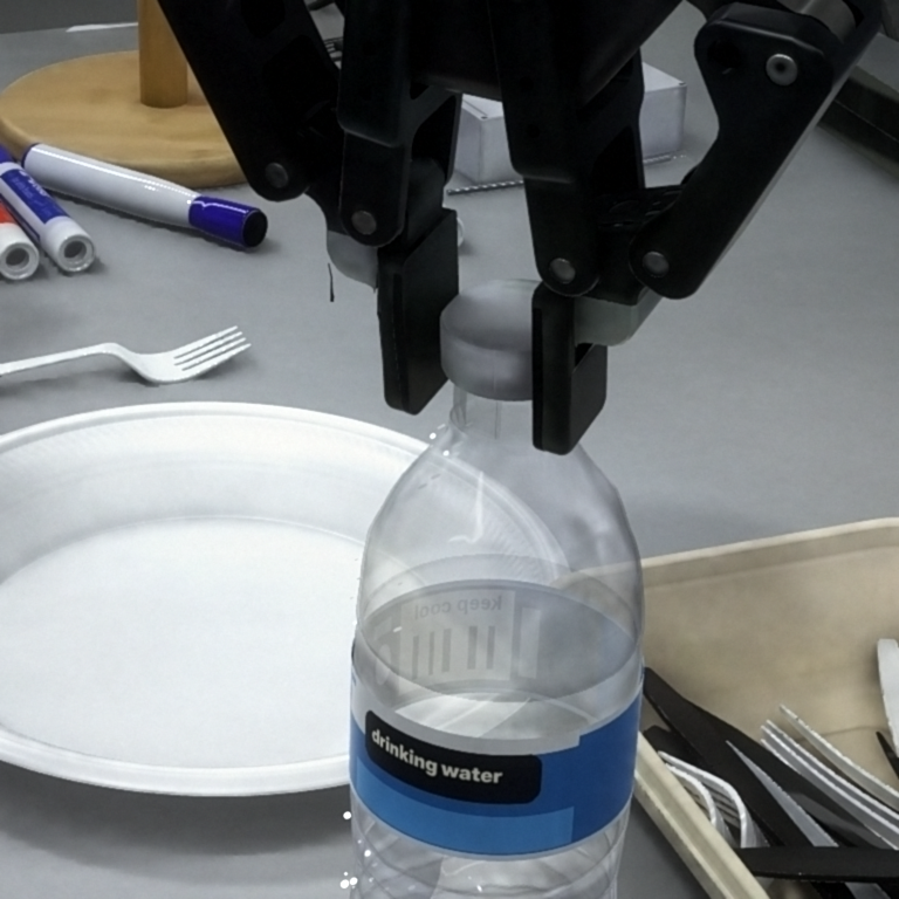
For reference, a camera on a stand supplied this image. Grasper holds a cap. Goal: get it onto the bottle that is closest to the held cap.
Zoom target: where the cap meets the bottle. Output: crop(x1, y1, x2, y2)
crop(450, 250, 650, 450)
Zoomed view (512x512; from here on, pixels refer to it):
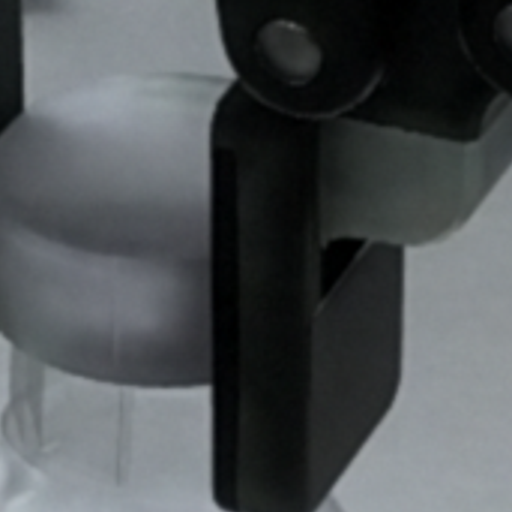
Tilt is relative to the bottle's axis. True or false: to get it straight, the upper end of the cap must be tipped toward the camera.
False
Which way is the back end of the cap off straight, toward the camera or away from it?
Toward the camera, by 5.4°.
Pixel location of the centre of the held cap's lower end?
(167, 294)
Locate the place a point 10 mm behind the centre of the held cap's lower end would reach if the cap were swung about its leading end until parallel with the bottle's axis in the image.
(174, 177)
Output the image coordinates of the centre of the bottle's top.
(164, 327)
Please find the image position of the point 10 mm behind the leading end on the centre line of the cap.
(167, 182)
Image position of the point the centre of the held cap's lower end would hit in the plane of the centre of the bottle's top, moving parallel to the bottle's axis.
(165, 328)
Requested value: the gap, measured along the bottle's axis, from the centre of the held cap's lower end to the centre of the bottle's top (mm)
3.0 mm
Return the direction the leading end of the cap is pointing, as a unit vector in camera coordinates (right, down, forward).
[0.02, 0.84, 0.55]
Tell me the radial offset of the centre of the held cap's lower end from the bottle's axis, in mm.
0.3 mm
